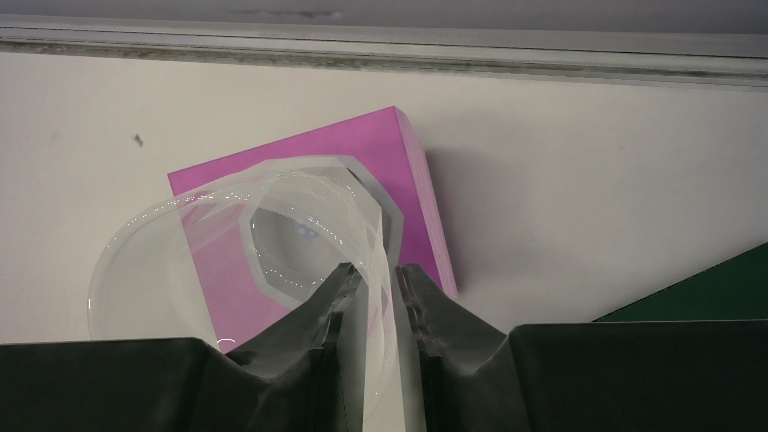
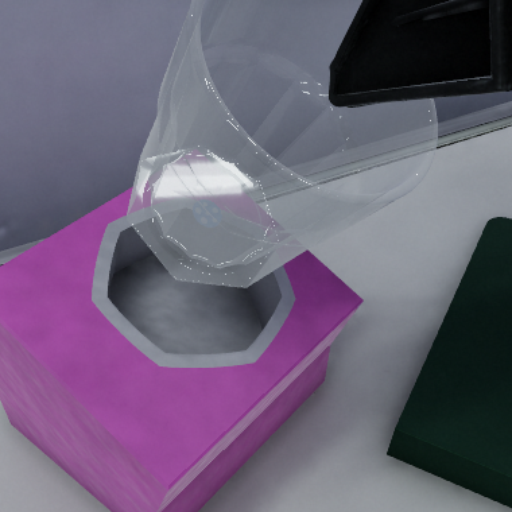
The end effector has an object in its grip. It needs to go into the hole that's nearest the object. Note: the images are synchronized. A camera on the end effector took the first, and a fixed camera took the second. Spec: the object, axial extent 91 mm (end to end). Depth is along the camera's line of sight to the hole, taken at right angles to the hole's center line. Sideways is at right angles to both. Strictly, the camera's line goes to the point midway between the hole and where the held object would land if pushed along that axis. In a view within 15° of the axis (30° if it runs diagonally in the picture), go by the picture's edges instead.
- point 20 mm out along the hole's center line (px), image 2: (205, 252)
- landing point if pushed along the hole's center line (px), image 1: (327, 216)
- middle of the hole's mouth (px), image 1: (319, 237)
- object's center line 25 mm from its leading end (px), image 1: (295, 246)
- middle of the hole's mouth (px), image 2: (196, 279)
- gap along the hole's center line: 29.8 mm
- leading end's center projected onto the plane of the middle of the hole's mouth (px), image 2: (192, 257)
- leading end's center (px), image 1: (308, 224)
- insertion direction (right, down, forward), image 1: [0.17, -0.12, 0.98]
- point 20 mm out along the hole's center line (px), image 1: (307, 244)
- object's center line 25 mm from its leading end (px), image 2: (232, 183)
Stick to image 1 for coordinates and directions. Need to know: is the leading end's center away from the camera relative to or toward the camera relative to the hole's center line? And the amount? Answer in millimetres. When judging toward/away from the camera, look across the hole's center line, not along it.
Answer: 8.5 mm toward
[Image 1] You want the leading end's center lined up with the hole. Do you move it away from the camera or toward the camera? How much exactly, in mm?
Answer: 8.5 mm away
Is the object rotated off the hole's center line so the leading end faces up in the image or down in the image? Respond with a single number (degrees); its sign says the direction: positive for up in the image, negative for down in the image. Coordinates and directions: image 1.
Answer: 14
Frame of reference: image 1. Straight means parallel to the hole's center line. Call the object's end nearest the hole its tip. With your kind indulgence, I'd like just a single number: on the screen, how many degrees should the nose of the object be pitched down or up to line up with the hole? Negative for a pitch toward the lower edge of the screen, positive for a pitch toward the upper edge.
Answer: -14°
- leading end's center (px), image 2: (206, 215)
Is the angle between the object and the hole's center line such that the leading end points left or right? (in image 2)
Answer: left
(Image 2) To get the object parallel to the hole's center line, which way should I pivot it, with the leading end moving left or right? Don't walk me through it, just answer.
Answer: right
